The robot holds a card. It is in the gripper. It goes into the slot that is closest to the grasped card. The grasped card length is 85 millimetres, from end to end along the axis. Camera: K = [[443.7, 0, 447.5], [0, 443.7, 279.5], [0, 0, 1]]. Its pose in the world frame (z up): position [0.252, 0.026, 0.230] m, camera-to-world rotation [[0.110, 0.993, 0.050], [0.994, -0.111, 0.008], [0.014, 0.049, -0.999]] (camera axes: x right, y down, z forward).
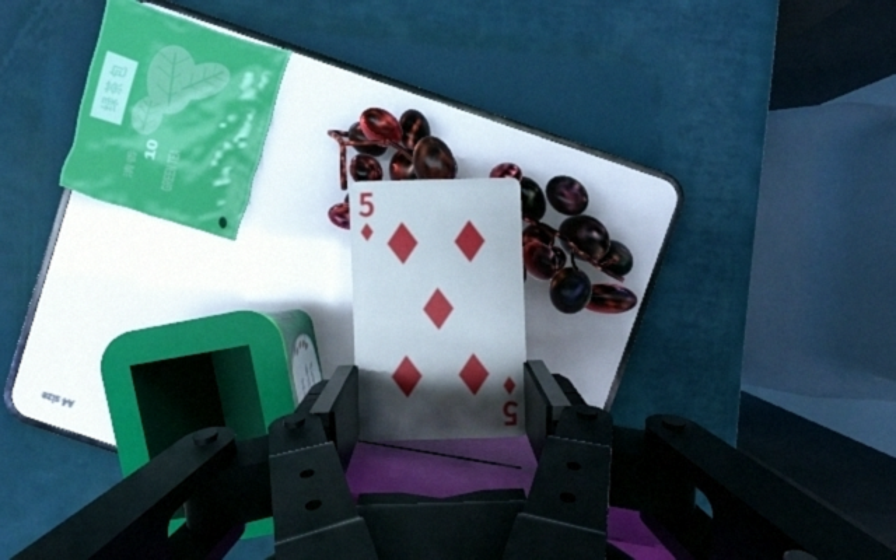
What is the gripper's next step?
Tilt the card's rear end 12° right and 2° closer to the camera, pivoting on its leading end. Move the card 6.8 mm farther from the camera. Then push it straight in.
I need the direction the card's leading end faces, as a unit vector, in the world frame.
[1.00, -0.08, 0.05]
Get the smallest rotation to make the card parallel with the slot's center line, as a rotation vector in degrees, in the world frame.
[1, 3, -11]
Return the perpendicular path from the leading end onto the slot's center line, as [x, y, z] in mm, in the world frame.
[0.1, 0.3, -6.8]
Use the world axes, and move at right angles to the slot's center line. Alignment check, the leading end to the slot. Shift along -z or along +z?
-z
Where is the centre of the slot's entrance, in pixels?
(439, 454)
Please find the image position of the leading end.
(443, 438)
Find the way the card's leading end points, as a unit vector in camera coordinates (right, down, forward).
[0.03, 1.00, 0.00]
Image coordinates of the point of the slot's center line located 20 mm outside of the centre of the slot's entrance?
(449, 397)
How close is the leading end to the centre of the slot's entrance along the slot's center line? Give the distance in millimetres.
8.2 mm
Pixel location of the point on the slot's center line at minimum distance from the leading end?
(443, 431)
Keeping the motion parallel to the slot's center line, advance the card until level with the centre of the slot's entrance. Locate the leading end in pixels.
(438, 463)
